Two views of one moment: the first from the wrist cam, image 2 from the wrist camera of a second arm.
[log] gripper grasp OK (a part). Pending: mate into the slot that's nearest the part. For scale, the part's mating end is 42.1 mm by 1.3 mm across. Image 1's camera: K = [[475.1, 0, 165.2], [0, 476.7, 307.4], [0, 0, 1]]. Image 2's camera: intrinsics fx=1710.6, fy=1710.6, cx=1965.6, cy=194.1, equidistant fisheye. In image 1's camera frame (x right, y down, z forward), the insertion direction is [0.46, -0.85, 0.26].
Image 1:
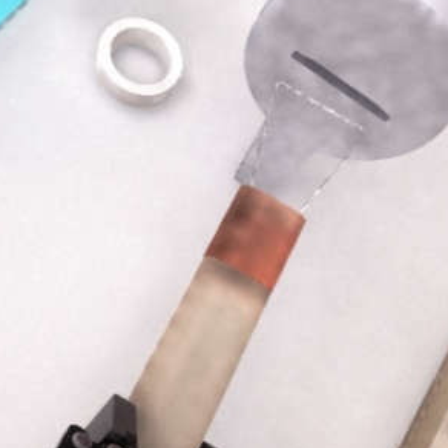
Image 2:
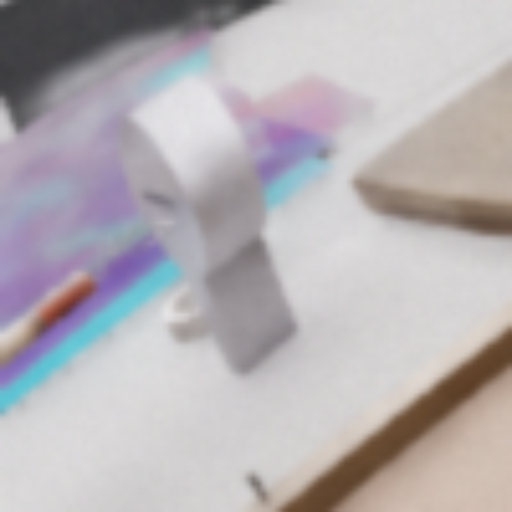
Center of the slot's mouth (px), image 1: (342, 86)
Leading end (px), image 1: (323, 105)
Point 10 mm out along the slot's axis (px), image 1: (332, 106)
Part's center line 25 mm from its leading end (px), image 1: (298, 154)
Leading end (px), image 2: (162, 222)
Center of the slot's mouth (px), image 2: (159, 200)
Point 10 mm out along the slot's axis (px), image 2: (144, 211)
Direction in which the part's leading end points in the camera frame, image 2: [0.14, -0.51, 0.85]
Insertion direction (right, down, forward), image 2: [0.14, -0.50, 0.85]
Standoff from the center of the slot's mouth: 2.7 mm
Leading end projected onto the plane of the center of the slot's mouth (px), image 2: (167, 219)
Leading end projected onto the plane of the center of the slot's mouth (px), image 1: (325, 100)
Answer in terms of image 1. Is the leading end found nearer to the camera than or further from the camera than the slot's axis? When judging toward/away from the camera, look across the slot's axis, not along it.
Further
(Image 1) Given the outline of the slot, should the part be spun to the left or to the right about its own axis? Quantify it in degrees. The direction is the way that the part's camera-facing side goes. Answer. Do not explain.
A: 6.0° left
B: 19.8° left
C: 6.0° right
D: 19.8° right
C
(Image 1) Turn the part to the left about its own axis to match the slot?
No
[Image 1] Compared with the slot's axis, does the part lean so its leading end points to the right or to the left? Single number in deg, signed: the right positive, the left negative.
0.2
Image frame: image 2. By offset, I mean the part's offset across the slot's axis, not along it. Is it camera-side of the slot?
No.
